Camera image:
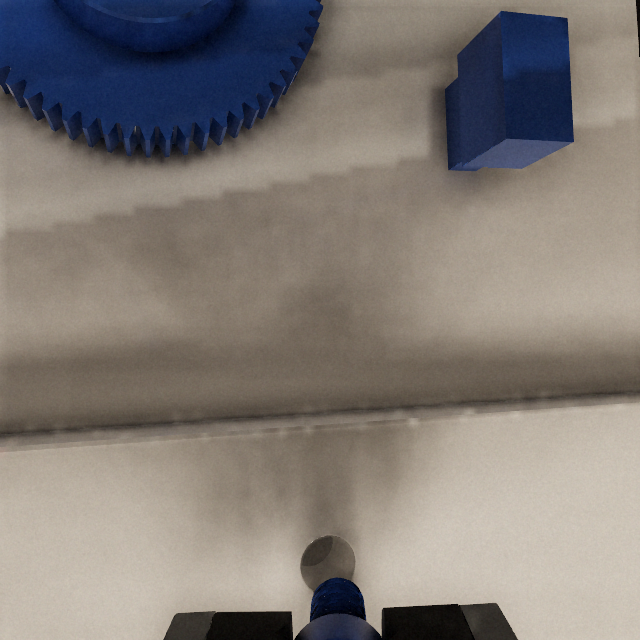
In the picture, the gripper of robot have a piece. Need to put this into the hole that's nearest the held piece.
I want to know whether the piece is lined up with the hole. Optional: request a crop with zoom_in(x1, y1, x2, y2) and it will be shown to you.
zoom_in(220, 460, 400, 640)
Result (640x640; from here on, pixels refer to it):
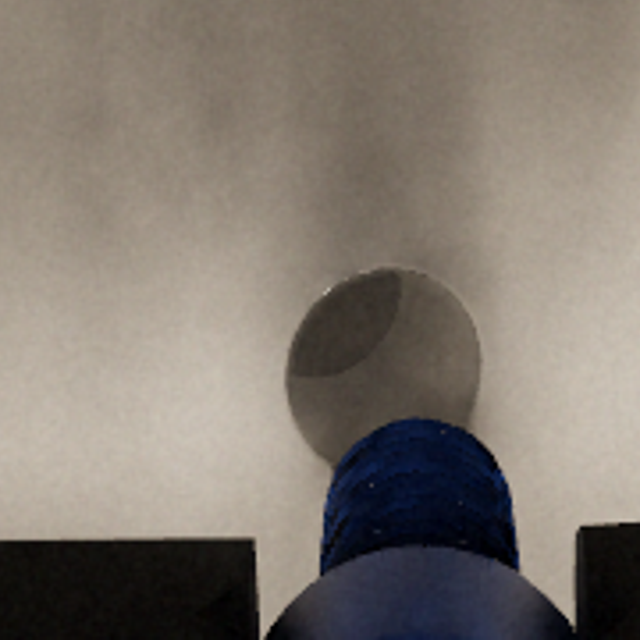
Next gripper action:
Tilt the piece's tail end 15° right, pivoting on its leading end. Move the piece 0.6 mm left and 4.9 mm up in the image. Then guide it straight in.
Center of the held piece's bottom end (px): (418, 508)
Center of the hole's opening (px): (385, 372)
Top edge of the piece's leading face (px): (418, 412)
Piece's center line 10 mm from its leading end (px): (420, 603)
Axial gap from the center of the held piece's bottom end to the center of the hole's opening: 3.3 mm
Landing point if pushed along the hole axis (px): (398, 482)
